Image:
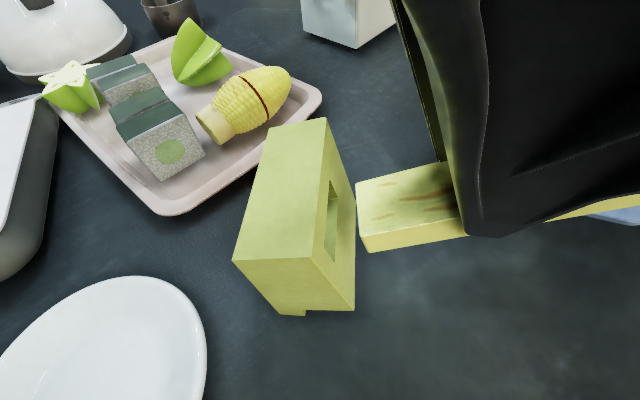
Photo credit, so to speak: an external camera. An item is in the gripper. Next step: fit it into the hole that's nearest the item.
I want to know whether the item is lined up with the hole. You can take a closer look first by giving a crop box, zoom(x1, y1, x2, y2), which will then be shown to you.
zoom(250, 140, 450, 340)
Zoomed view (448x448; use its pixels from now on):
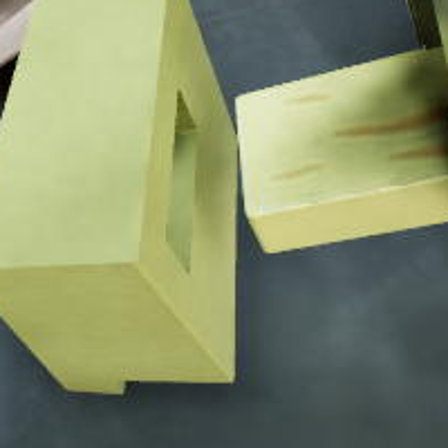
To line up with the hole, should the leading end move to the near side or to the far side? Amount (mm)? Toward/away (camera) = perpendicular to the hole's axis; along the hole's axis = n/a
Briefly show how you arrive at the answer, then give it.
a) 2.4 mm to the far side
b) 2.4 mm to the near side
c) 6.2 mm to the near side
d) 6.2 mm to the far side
Leading end at [247, 171], hole at [183, 178]
Gap along the axis ≈ 9.1 mm
Pushed straight in, it lands at [193, 176]
Its miss has a component of 9.6 px to the far side
Scale that way ≈ 1.54 px/mm
Offset = 9.6 / 1.54 = 6.2 mm
Answer: c
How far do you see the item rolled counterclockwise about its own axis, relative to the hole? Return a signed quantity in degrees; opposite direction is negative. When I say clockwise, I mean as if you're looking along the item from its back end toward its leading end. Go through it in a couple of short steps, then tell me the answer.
Across its leading end, its midline runs from [242, 116] to [253, 237]
Matched to the hole, that would run from [240, 111] to [256, 242]
So it's rolled about 7° clockwise
Answer: -7
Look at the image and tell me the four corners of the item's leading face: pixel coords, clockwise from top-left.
[233, 95], [250, 136], [263, 255], [244, 217]
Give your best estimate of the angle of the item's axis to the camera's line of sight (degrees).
81°
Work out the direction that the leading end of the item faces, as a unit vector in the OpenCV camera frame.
[-0.93, 0.23, 0.29]
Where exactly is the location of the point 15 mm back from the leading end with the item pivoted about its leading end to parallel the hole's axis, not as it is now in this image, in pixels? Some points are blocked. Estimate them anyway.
[343, 163]
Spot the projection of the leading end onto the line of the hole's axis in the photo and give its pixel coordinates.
[241, 173]
